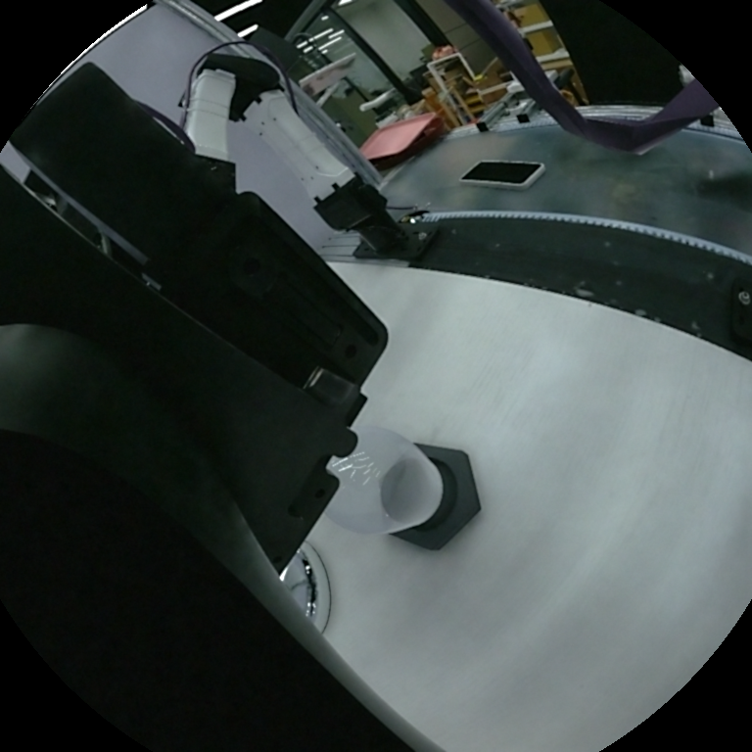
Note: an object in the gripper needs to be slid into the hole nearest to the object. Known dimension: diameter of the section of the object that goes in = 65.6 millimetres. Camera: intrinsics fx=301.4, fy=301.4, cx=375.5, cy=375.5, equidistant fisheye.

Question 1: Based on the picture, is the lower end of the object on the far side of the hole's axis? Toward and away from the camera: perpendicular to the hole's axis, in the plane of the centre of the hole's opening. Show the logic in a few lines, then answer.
Leading end at (409, 490), hole at (421, 493)
Gap along the axis ≈ 6.8 mm
Pushed straight in, it lands at (413, 491)
Its miss has a component of 8.8 px away from the camera
Scale that way ≈ 0.97 px/mm
Offset = 8.8 / 0.97 = 9.1 mm
Final answer: yes
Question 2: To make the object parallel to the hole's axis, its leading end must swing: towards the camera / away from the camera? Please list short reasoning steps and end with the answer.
If it were straight, the object would be seen about 33° from end-on
It's seen about 29° from end-on
Its tail end leans 33 - 29 = 4° towards the camera, so its leading end points away from the camera
Final answer: towards
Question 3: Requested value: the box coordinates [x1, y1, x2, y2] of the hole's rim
[390, 457, 457, 531]
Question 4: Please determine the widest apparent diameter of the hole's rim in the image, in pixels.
76 px
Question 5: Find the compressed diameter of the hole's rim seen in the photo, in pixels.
65 px
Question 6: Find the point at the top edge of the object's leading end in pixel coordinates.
(420, 456)
